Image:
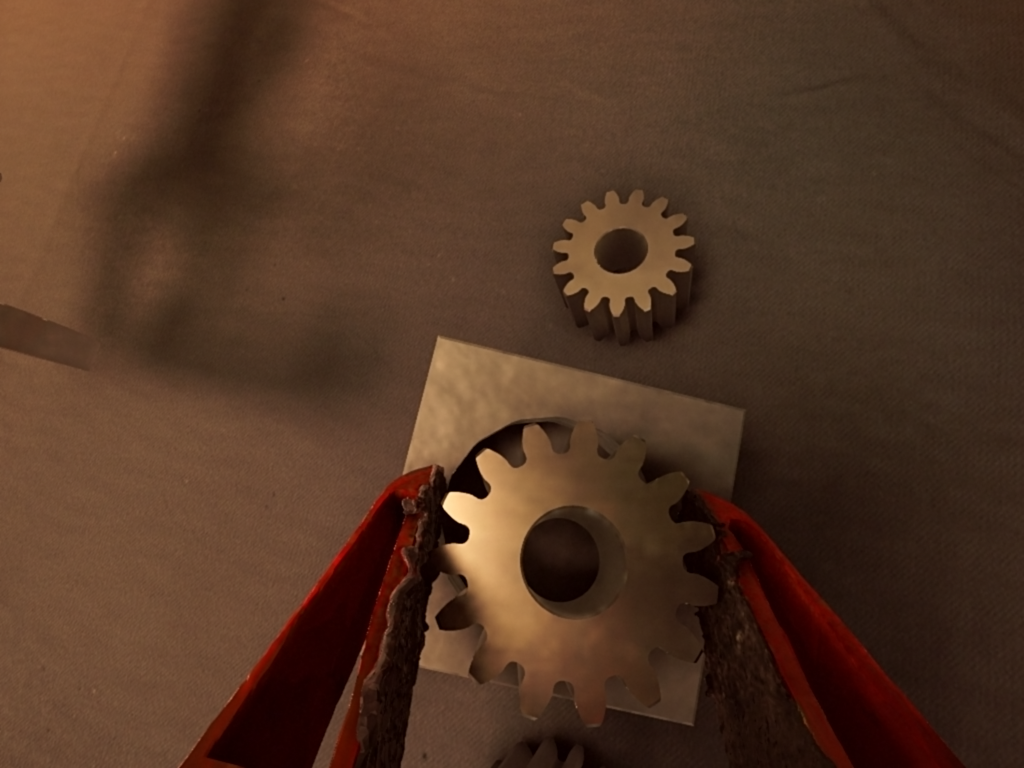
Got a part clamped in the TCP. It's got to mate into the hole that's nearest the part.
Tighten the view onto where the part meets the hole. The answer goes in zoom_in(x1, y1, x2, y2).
zoom_in(310, 188, 890, 768)
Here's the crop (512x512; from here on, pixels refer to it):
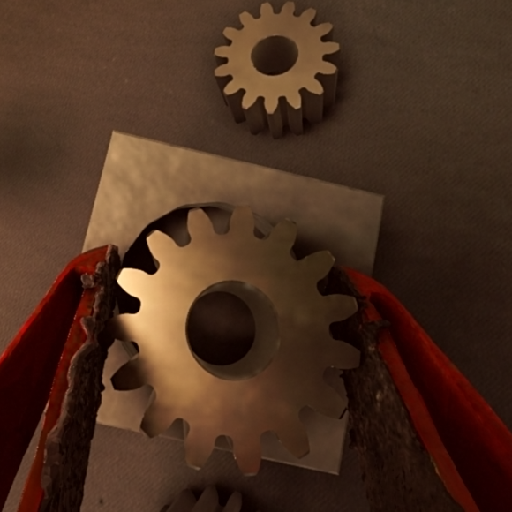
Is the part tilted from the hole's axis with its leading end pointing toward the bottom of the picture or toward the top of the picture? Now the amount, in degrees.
10° down
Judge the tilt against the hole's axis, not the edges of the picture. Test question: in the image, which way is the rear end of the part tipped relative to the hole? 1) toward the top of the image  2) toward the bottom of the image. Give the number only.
1
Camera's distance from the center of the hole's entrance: 11.2 cm
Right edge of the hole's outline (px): [307, 298]
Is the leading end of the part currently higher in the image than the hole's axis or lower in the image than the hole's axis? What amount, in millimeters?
5 mm lower
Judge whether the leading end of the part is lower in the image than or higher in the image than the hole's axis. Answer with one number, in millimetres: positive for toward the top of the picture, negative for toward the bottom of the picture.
-5
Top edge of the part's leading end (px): [217, 228]
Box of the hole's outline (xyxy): [113, 202, 306, 402]
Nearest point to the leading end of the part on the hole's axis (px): [214, 301]
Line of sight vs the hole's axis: 11°
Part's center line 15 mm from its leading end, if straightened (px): [233, 342]
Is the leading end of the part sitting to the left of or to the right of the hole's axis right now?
Right
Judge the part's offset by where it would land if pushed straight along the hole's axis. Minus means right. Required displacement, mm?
1 mm
